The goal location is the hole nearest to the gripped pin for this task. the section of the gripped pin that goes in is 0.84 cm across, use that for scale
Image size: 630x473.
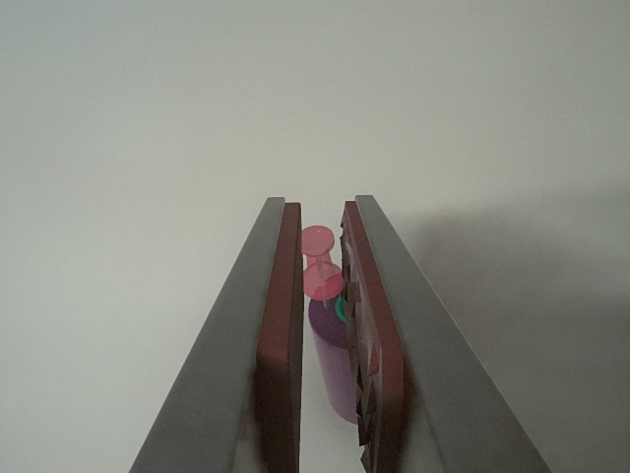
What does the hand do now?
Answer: Swing the gripped pin's tail end 4.0° away from the camera, pivoting on its leading end. Shift the gripped pin 7 mm right and 3 mm away from the camera. Then push it straight in.
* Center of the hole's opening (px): (359, 305)
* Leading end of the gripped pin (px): (327, 312)
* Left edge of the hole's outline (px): (339, 308)
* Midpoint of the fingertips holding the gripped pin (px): (320, 250)
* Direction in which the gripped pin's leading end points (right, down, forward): [0.12, 0.71, 0.69]
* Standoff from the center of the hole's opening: 3 mm
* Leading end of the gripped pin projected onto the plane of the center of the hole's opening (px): (329, 319)
